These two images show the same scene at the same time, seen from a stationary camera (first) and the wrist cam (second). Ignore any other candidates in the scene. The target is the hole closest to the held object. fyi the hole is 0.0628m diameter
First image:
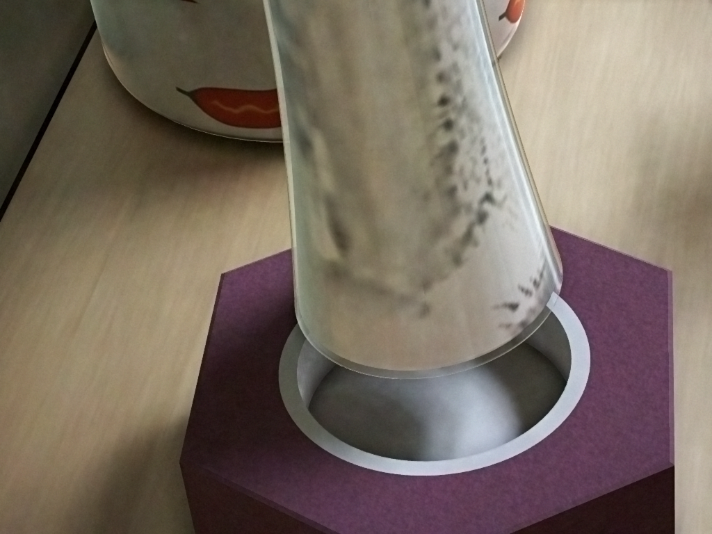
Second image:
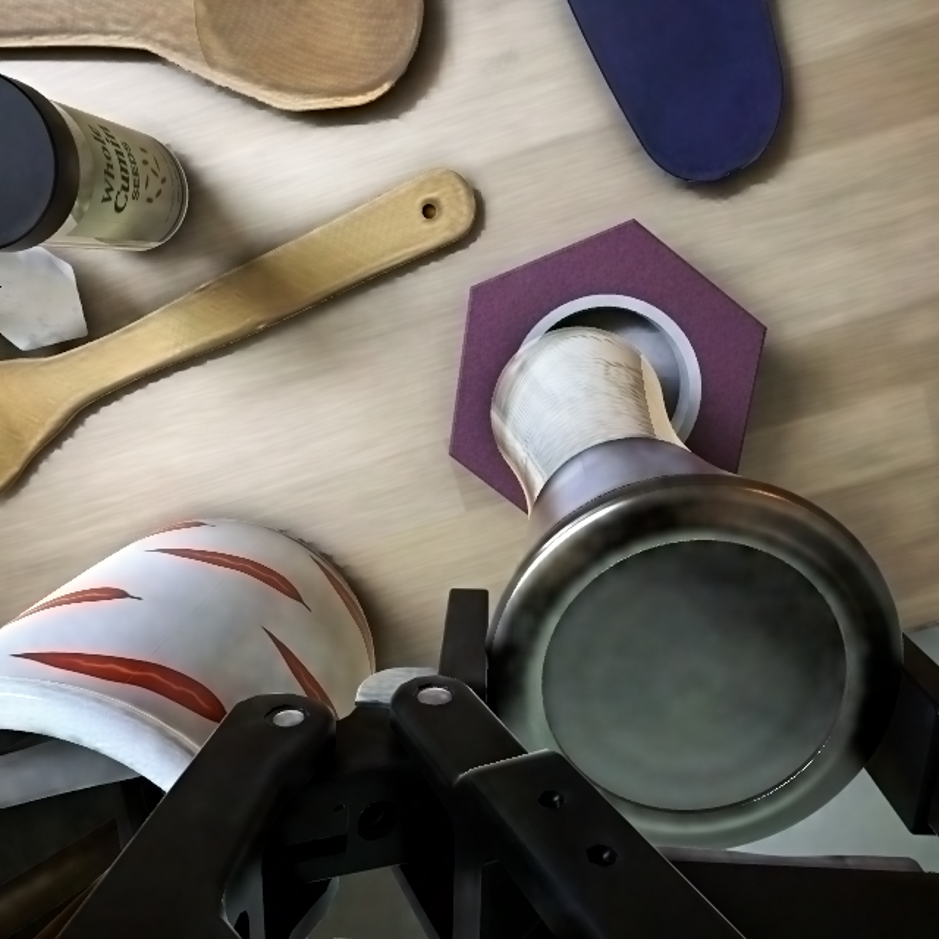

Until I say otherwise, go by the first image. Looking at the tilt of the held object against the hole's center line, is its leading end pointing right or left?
right

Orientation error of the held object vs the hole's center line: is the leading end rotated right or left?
right

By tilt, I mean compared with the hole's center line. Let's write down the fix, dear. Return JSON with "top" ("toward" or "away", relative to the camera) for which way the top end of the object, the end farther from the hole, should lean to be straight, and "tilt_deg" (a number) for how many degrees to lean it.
{"top": "toward", "tilt_deg": 2}

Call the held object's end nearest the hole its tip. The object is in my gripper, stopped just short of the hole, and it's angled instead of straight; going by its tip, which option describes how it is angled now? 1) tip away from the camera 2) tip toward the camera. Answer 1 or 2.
2

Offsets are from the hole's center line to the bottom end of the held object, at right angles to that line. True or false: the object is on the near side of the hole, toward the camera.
False

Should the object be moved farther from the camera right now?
No

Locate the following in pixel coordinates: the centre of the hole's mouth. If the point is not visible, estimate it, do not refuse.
(433, 361)

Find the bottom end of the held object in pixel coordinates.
(428, 289)

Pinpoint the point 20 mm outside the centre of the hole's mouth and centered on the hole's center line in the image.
(426, 297)

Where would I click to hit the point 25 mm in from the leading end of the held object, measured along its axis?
(412, 204)

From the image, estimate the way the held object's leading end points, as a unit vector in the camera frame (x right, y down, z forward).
[0.17, 0.76, 0.63]

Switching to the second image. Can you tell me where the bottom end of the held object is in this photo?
(576, 412)

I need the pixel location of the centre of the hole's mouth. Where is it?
(604, 392)

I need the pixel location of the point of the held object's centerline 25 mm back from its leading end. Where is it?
(583, 429)

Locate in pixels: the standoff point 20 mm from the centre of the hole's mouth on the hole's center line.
(611, 399)

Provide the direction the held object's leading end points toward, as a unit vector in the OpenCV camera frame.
[0.02, -0.28, 0.96]

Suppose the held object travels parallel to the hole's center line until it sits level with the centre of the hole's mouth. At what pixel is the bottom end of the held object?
(574, 408)

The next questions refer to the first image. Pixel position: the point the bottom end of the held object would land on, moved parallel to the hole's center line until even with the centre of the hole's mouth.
(432, 324)

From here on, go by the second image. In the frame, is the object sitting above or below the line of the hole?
Below

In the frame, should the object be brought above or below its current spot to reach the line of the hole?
Above
